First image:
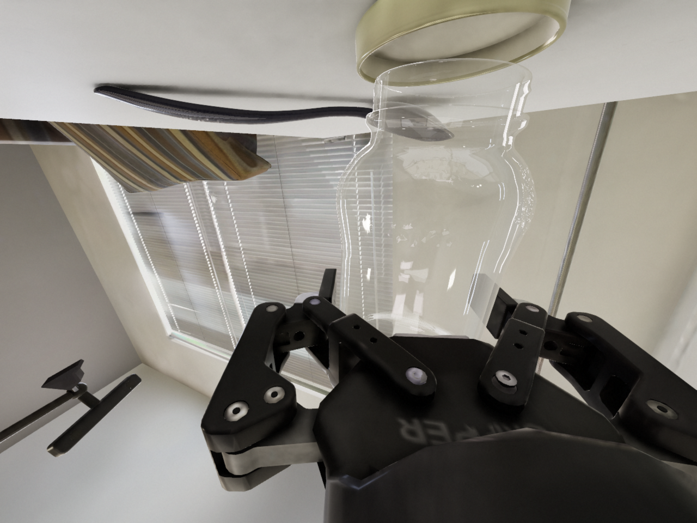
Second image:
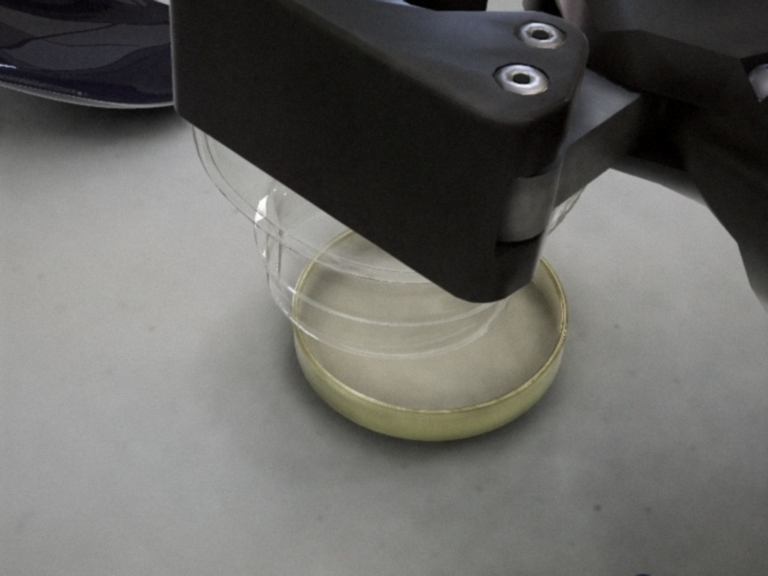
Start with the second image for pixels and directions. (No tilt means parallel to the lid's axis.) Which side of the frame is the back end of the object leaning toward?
Right

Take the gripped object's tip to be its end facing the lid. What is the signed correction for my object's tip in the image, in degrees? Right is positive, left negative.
4°

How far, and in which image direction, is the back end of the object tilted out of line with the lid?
4° to the right

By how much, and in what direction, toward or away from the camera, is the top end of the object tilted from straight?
6° away from the camera

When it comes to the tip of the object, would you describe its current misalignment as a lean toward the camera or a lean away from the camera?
Toward

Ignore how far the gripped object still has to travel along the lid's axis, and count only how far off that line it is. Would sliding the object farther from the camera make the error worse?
Yes

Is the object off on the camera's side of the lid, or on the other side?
the other side

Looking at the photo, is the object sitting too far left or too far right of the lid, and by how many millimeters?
Too far left, 9.7 mm

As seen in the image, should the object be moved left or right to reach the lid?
Right
